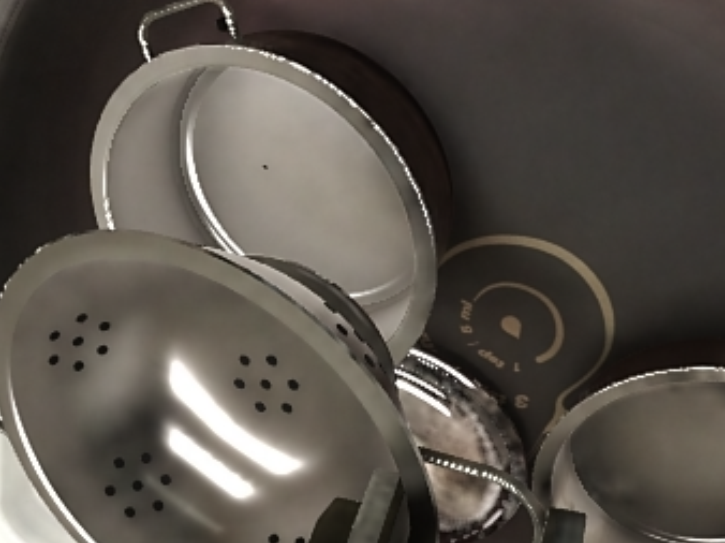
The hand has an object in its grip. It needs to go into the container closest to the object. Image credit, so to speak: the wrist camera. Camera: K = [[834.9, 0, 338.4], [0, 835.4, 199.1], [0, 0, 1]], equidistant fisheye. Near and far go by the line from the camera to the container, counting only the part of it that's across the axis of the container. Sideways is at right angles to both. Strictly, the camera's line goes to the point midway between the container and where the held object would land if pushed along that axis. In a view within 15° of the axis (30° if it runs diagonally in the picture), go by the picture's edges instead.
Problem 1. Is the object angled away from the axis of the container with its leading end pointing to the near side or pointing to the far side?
far side
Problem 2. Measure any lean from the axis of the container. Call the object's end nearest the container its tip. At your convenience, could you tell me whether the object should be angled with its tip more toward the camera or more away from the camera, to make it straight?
Toward
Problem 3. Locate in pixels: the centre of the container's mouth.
(246, 236)
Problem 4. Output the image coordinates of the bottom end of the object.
(280, 368)
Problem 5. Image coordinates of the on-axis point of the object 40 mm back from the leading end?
(185, 473)
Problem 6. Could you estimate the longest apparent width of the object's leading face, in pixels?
250 px
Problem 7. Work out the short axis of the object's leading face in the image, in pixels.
183 px
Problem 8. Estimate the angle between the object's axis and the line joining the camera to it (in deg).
43 deg
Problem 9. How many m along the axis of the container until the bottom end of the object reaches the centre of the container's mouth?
0.0286 m
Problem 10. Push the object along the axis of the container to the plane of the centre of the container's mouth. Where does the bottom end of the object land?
(332, 301)
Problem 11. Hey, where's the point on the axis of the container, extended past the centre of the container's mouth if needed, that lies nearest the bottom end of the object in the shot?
(185, 295)
